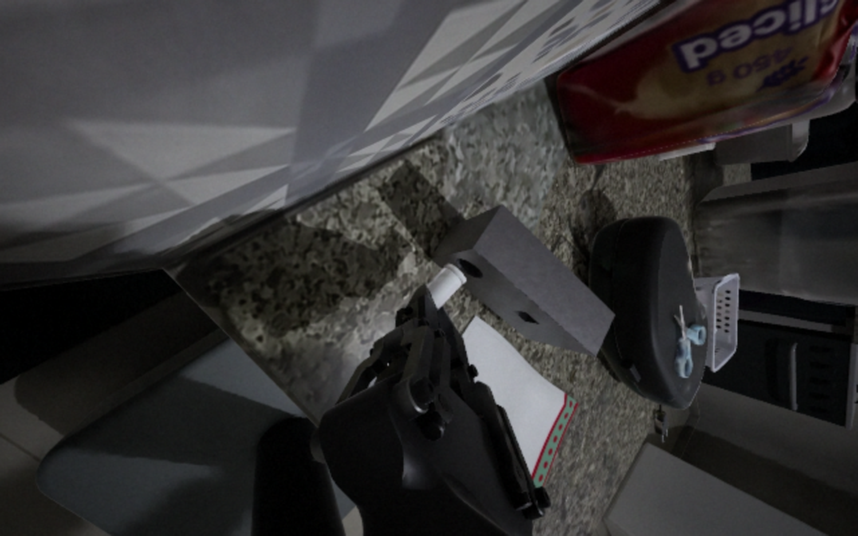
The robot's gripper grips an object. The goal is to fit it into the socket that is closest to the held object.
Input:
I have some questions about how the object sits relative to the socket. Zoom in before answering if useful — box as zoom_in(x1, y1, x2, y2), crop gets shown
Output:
zoom_in(380, 200, 520, 340)
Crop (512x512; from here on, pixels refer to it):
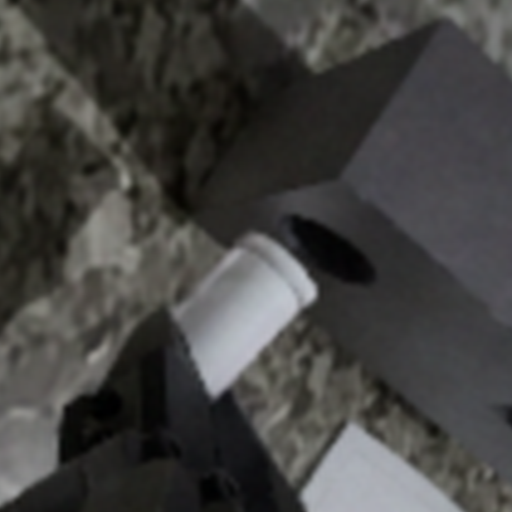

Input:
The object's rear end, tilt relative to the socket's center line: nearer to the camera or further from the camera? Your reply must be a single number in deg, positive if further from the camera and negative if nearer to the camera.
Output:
3

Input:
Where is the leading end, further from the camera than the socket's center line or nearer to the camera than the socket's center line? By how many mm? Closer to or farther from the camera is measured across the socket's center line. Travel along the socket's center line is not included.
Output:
Can't tell exactly from this view: somewhere between 5.0 mm nearer and 7.0 mm further. I'd look again from closer, or from another side.

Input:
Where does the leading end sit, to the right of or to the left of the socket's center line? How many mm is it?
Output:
Left, 5.7 mm

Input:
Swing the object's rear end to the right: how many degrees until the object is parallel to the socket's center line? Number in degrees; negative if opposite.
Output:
10

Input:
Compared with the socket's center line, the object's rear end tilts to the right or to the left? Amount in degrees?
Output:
Left, 10°
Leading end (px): (281, 263)
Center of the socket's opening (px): (325, 250)
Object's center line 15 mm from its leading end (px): (228, 318)
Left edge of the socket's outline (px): (275, 218)
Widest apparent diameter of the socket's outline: 118 px
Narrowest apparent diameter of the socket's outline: 40 px
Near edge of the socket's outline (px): (337, 233)
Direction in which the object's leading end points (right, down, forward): [0.69, -0.70, 0.20]
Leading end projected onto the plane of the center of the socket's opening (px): (302, 231)
